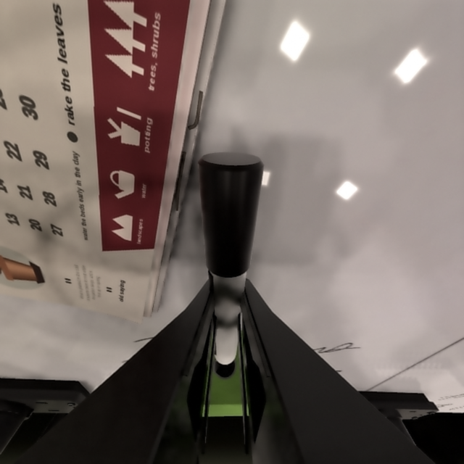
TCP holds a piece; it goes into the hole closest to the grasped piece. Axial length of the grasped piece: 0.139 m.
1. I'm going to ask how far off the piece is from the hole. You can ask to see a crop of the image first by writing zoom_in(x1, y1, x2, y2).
zoom_in(180, 300, 300, 420)
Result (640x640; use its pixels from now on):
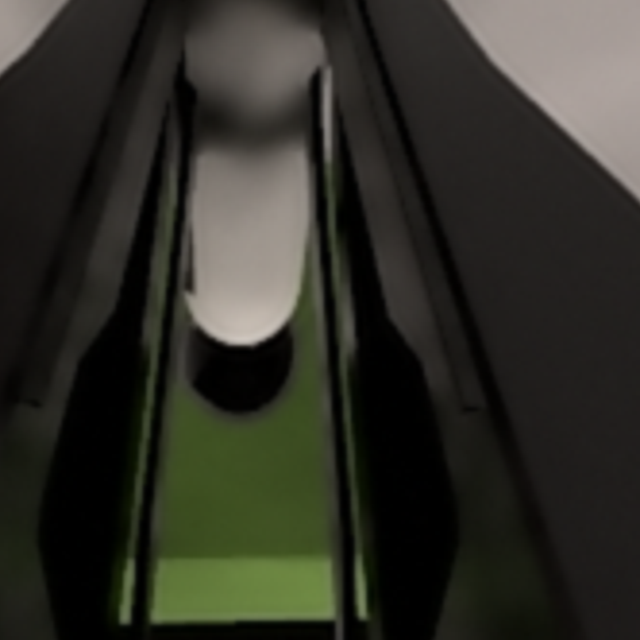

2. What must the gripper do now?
Move the piece 2.4 mm farther from the camera. Then guide it straight in.
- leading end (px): (242, 277)
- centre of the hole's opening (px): (238, 347)
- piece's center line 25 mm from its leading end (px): (244, 196)
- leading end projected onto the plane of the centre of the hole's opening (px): (238, 365)
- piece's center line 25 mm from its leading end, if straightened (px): (245, 189)
